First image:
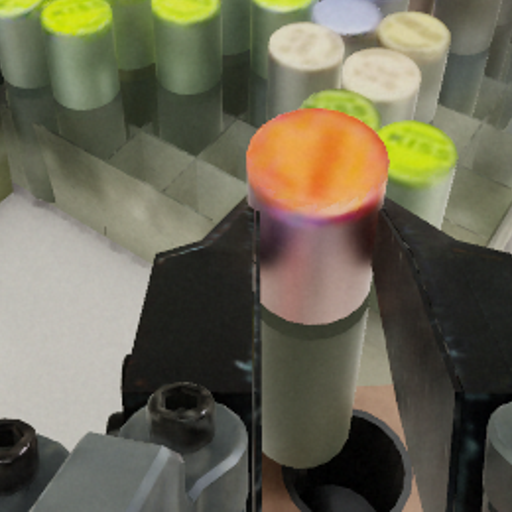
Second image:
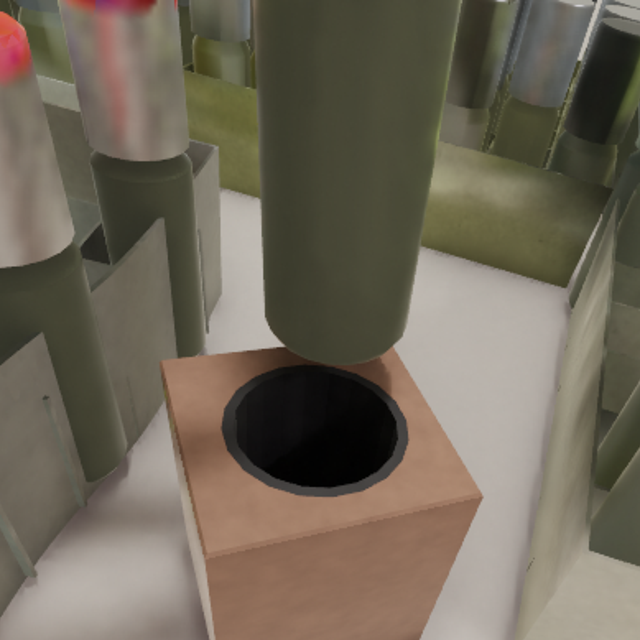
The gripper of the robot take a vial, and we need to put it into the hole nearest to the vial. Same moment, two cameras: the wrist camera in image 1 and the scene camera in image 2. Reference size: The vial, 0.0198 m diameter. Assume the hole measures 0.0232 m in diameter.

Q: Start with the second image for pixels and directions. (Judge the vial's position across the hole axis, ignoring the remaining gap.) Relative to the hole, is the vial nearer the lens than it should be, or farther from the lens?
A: Farther

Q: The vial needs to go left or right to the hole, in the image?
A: Left

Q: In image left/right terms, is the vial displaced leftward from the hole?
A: No

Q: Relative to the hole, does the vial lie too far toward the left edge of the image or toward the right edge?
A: It lies too far toward the right edge.

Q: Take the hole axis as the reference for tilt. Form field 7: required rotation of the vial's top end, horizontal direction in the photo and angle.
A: Right, 2°

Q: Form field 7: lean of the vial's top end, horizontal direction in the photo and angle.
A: Left, 2°

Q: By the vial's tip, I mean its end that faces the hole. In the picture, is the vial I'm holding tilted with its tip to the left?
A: No
